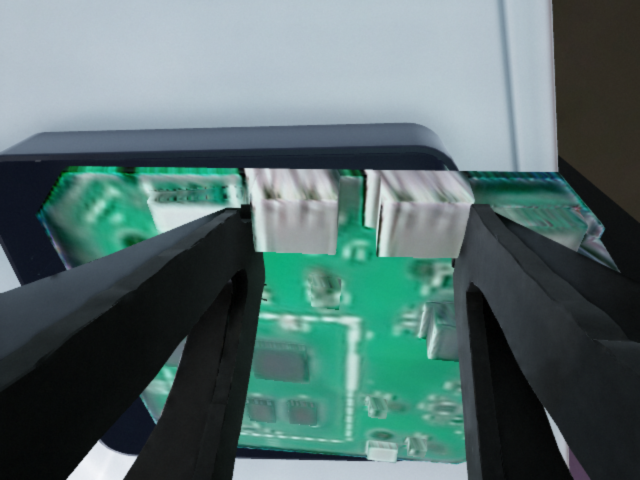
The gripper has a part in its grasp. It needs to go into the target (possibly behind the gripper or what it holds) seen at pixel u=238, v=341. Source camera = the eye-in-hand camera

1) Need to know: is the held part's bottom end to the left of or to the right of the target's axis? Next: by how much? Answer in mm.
Right, 19.8 mm
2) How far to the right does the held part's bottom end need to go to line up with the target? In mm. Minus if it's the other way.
-19.8
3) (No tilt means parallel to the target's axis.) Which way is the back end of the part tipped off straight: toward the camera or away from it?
The back end is tipped away from the camera.
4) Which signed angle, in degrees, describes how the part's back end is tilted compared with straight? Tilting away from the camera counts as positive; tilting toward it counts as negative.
+9.1°
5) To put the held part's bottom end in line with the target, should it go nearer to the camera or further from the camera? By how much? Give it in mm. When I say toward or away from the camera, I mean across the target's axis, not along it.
Further, 11.9 mm
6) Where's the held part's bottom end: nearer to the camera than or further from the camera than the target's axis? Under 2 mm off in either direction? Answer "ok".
Nearer
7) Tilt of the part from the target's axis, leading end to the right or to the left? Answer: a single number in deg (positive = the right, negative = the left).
1.1
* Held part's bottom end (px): [314, 353]
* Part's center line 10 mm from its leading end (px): [309, 390]
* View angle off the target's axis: 46.2 deg
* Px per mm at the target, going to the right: 3.6
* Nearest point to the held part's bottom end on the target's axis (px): [229, 372]
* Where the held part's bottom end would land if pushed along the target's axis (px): [316, 322]
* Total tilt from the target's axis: 9.2 deg
